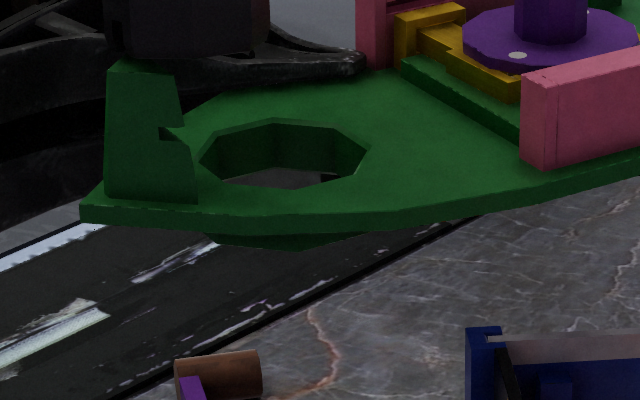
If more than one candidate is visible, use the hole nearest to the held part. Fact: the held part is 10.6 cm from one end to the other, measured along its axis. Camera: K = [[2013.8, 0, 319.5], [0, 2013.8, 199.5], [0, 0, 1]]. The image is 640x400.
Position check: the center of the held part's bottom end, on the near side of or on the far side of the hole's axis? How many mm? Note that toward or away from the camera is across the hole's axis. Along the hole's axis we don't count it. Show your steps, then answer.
Lower end at (188, 45), hole at (284, 152)
Gap along the axis ≈ 38.7 mm
Pushed straight in, it lands at (196, 176)
Its miss has a component of 20.0 px to the near side
Scale that way ≈ 1.5 px/mm
Offset = 20.0 / 1.5 = 13.3 mm
Answer: 13.3 mm to the near side

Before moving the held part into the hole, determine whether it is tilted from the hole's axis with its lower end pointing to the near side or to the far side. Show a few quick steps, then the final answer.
If it were straight, the held part would be seen about 69° from end-on
It's seen about 80° from end-on
Its top leans 80 - 69 = 11° to the far side, so its lower end points to the near side
Answer: Near side

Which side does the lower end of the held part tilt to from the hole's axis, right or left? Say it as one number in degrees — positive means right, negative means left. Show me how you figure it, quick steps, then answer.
Lower end at (188, 45)
10 mm back along its center line: (186, 8)
If it were straight, that would be at (186, 10)
The difference has a component of 0.1 px left
At about 3.77 px/mm, that's 0.1 / 3.77 = 0.0 mm
Its top leans asin(0.0 / 10) = 0° that way
Answer: 0
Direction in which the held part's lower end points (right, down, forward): [0.04, 0.97, 0.25]
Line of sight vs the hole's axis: 66 degrees
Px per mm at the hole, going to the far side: 1.5
